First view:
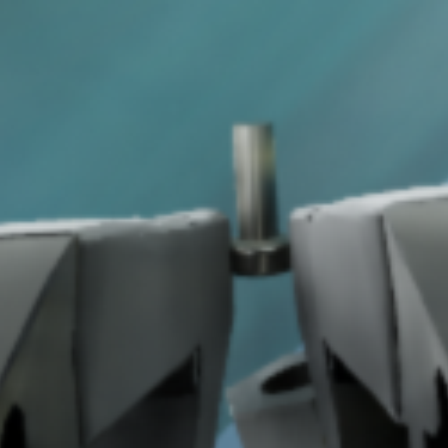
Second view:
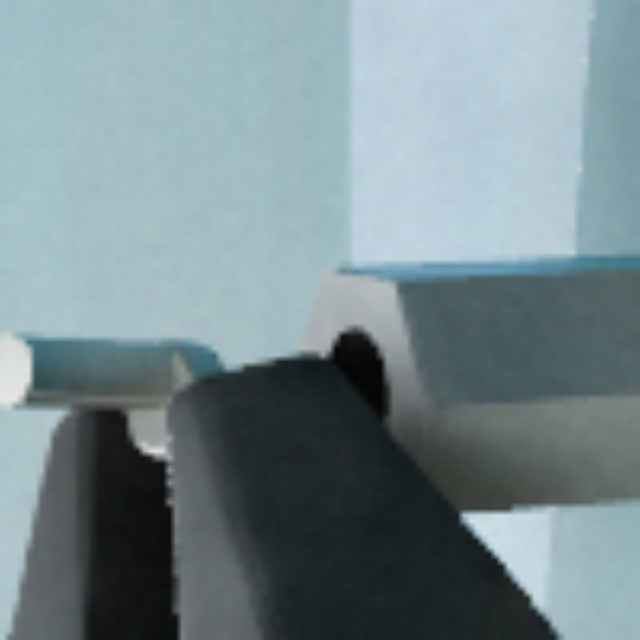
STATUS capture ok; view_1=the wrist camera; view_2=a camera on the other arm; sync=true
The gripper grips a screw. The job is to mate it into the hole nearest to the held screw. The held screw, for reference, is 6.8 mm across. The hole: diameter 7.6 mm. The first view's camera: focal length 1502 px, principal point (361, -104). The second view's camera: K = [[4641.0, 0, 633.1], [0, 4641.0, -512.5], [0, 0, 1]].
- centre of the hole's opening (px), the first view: (297, 375)
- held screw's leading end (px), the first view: (261, 270)
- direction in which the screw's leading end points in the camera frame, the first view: [0.05, 1.00, 0.00]
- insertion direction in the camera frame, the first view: [0.30, 0.95, 0.02]
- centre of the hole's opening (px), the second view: (355, 392)
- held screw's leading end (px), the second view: (195, 400)
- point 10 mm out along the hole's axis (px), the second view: (210, 400)
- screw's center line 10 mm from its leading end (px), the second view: (67, 395)
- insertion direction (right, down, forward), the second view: [0.82, 0.06, 0.57]
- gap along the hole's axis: 10.9 mm
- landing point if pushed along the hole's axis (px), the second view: (353, 391)
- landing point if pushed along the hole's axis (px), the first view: (295, 376)

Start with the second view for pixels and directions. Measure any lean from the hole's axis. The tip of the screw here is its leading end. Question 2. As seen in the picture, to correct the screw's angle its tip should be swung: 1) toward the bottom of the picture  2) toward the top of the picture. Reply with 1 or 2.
2

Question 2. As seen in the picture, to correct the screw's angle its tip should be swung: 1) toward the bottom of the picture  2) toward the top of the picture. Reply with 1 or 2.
2

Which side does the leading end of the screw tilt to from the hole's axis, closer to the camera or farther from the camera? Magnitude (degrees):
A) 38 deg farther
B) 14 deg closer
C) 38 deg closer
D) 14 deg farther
D
